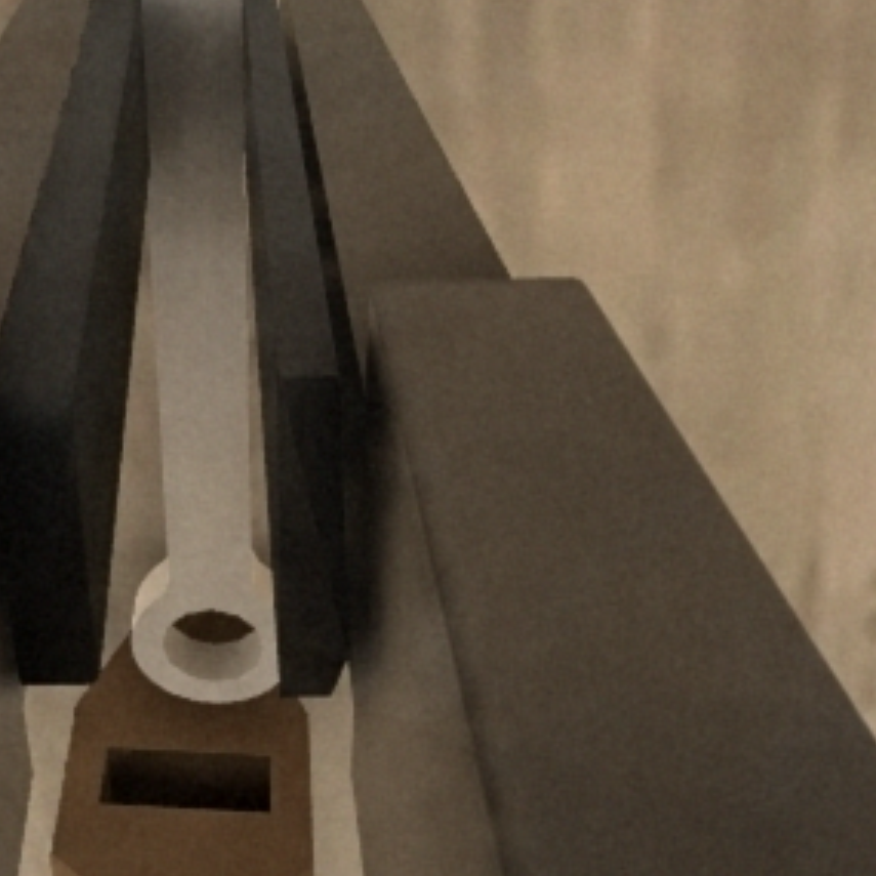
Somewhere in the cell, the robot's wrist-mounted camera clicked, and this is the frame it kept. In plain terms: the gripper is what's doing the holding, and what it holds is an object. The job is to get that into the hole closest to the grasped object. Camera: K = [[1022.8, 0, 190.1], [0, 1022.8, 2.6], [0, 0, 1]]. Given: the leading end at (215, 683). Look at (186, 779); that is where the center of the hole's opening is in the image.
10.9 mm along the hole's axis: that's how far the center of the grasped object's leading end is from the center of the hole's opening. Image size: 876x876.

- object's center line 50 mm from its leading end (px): (195, 231)
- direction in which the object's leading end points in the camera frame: [0.04, 0.93, 0.36]
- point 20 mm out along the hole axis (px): (177, 638)
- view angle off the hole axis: 30°
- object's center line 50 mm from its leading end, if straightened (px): (199, 242)
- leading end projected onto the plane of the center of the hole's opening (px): (218, 757)
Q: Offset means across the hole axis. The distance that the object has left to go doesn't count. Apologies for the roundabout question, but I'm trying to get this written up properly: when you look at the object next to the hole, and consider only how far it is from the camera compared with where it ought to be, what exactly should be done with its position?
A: Move it closer to the camera
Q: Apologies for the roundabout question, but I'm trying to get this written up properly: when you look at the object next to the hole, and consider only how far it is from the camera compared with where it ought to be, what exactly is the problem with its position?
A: It's too far from the camera
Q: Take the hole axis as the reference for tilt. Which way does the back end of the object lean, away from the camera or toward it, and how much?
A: Away from the camera, 2 degrees.
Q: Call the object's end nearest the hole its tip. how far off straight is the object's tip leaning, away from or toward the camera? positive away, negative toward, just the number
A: -2°
